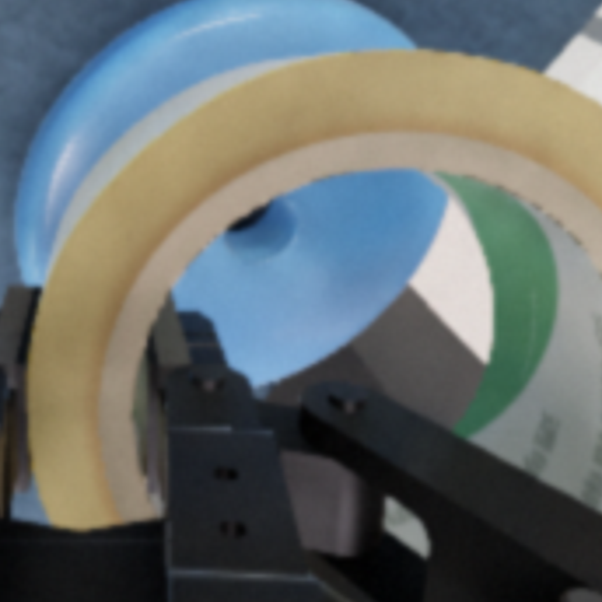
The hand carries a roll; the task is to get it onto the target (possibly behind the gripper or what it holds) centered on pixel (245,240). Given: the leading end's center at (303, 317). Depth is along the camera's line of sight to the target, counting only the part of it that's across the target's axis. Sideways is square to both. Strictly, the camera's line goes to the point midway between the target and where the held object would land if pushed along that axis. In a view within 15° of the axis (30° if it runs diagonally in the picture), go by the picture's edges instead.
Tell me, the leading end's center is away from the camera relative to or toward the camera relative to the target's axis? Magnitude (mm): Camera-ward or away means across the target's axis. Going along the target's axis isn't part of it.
Away, 5.2 mm
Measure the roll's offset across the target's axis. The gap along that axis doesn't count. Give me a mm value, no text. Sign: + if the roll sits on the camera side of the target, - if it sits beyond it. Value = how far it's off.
-5.2
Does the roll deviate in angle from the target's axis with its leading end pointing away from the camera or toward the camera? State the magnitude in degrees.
Away, 24 degrees
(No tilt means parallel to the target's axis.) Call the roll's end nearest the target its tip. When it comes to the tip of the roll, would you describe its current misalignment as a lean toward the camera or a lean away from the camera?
Away
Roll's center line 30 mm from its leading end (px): (346, 370)
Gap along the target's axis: 25.4 mm
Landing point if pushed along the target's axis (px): (257, 252)
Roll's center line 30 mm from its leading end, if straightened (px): (375, 419)
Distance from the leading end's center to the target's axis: 5.3 mm
